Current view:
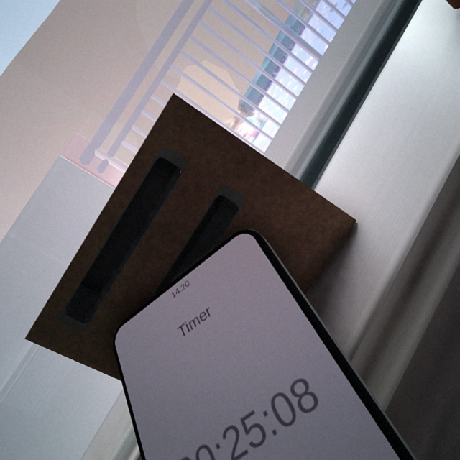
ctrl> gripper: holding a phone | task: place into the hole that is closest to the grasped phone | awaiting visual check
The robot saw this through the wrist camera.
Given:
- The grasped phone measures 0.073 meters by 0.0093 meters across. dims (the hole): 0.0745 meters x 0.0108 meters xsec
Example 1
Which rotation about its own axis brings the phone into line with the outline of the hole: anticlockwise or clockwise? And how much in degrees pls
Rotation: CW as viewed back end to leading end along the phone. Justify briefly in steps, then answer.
Across its leading end, its midline runs from x=121, y=327 to x=246, y=230
Matched to the hole, that would run from x=136, y=330 to x=234, y=222
So it's rolled about 14° clockwise
=> anticlockwise, 14°

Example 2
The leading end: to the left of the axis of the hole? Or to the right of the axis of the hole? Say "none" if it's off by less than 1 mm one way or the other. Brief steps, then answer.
Leading end at x=182, y=280, hole at x=181, y=275
Gap along the axis ≈ 7.8 mm
Pushed straight in, it lands at x=180, y=273
Its miss has a component of 0.1 px to the left
Scale that way ≈ 2.44 px/mm
Offset = 0.1 / 2.44 = 0.0 mm
=> none

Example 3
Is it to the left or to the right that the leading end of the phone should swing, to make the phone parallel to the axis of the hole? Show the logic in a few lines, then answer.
Leading end at x=182, y=280
50 mm back along its center line: x=235, y=400
If it were straight, that would be at x=192, y=347
The difference has a component of 36.9 px to the right
At about 3.45 px/mm, that's 36.9 / 3.45 = 10.7 mm
Its back end leans asin(10.7 / 50) = 12° that way, so its leading end points to the left
=> right

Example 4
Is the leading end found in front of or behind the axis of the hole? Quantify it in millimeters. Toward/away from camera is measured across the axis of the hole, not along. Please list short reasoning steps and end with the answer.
Leading end at x=182, y=280, hole at x=181, y=275
Gap along the axis ≈ 7.8 mm
Pushed straight in, it lands at x=180, y=273
Its miss has a component of 1.9 px toward the viewer
Scale that way ≈ 2.27 px/mm
Offset = 1.9 / 2.27 = 0.8 mm
=> in front, 0.8 mm

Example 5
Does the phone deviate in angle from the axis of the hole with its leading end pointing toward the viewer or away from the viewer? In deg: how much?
toward, 33°

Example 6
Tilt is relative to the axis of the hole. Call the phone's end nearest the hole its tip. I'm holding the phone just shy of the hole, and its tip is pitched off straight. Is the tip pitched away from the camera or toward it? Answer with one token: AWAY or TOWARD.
TOWARD
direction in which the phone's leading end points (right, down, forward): [-0.41, -0.67, 0.61]
